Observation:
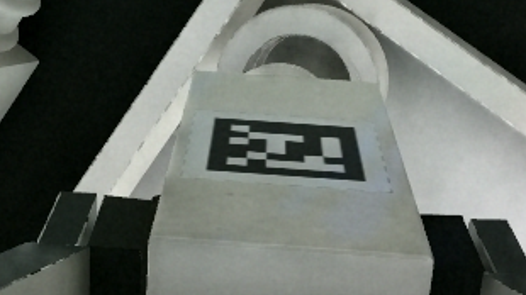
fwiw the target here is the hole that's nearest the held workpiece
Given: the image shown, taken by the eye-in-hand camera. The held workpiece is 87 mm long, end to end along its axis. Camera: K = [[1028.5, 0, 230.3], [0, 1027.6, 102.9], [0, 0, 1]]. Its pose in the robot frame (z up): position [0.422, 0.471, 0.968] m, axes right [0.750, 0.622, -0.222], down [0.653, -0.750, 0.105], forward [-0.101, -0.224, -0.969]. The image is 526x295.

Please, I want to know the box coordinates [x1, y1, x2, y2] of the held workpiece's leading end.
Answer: [226, 61, 332, 161]
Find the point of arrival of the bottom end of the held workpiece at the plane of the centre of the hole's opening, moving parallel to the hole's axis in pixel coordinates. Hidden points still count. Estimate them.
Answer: [283, 109]
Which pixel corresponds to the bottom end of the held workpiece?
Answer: [279, 112]
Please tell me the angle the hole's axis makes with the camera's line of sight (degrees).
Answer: 11
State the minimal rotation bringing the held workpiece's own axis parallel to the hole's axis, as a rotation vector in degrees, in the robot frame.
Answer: [-3, -16, 0]
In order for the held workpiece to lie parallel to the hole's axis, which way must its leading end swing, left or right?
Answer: right
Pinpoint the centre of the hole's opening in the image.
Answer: [299, 94]
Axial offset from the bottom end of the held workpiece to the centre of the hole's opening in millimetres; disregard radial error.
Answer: Hard to tell from nearly end-on: probably 0 to 9 mm. A side view would help.
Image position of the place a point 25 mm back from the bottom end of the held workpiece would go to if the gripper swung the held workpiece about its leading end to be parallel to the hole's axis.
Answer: [252, 129]
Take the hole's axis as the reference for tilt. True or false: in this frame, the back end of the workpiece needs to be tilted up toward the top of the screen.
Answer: True
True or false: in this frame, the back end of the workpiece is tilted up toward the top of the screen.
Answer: False
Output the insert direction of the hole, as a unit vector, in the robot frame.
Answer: [0.00, 0.00, -1.00]
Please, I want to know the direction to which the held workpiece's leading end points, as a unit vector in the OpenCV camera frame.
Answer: [0.04, -0.31, 0.95]
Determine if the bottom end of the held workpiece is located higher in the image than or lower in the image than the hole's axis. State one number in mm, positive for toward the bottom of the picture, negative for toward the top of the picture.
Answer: +2.9
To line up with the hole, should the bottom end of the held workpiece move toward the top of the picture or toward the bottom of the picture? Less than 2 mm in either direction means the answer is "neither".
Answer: up
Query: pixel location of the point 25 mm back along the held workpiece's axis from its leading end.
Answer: [279, 160]
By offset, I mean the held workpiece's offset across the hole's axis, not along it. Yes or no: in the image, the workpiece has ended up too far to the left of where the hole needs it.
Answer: Yes
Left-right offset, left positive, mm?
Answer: 3.0 mm
